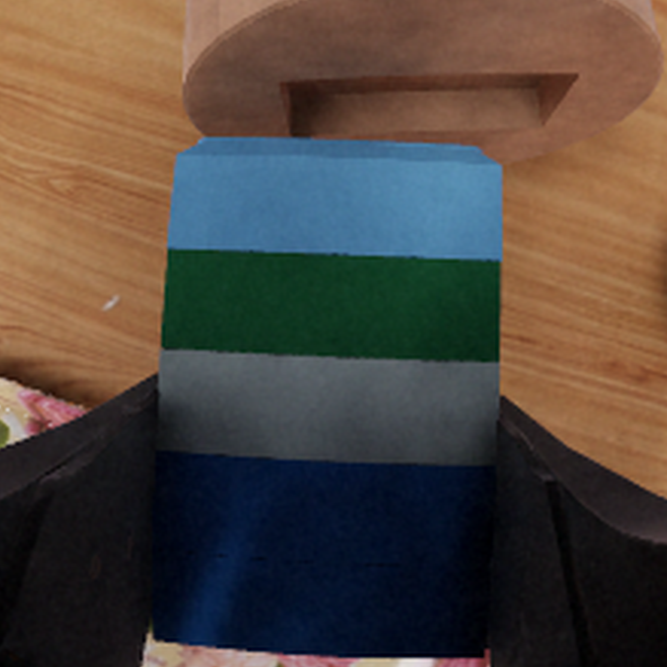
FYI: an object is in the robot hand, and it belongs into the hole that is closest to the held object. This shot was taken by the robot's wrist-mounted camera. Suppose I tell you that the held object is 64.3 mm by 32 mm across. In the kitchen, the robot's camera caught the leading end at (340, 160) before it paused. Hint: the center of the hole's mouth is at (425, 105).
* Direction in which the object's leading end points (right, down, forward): [0.04, -0.99, 0.17]
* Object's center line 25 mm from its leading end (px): (335, 273)
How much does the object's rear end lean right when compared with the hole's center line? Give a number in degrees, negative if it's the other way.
-5
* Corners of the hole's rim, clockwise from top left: (278, 81), (580, 74), (541, 128), (290, 137)
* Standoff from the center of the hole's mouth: 1.47 cm
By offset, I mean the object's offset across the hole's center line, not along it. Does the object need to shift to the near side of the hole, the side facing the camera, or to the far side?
far
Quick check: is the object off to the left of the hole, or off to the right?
It's off to the left.
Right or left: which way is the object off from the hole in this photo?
It's off to the left.
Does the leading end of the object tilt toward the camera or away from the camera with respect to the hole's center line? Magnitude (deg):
Away, 1°
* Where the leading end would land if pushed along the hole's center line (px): (337, 98)
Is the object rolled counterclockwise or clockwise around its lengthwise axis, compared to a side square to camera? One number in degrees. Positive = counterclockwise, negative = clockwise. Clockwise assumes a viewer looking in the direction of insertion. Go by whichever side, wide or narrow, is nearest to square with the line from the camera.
2
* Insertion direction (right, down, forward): [-0.06, -0.98, 0.16]
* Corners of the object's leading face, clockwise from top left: (191, 135), (488, 144), (467, 184), (217, 175)
